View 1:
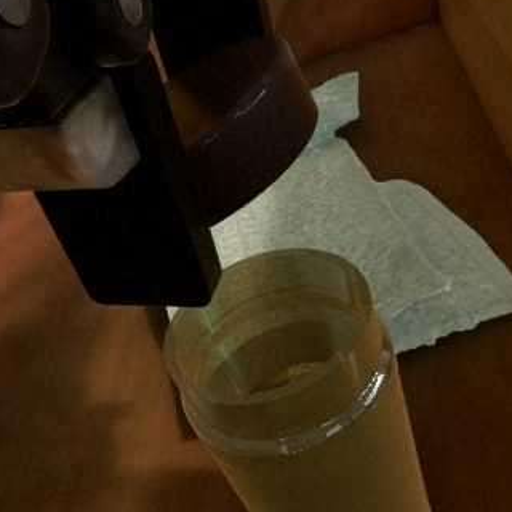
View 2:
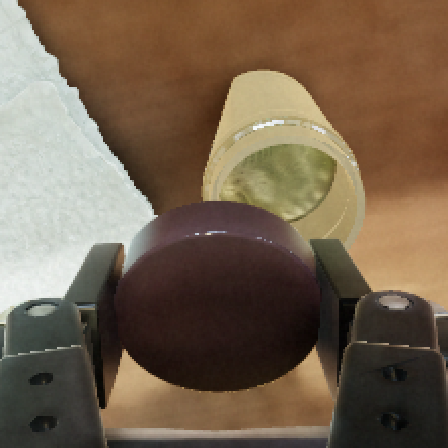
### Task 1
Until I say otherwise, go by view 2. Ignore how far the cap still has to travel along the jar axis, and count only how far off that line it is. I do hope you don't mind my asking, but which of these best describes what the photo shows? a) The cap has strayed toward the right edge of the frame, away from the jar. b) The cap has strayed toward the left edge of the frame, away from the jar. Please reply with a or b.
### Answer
b
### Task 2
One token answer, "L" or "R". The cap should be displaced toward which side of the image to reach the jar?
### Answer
R
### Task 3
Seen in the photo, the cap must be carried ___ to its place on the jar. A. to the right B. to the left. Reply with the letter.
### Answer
A
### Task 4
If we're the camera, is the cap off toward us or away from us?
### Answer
away from us
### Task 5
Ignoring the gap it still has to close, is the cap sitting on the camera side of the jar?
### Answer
No
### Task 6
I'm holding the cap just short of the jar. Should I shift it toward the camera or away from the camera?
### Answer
I should shift it toward the camera.
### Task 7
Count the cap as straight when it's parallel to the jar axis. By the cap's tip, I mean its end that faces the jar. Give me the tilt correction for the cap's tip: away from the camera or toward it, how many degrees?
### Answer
Away from the camera, 11°
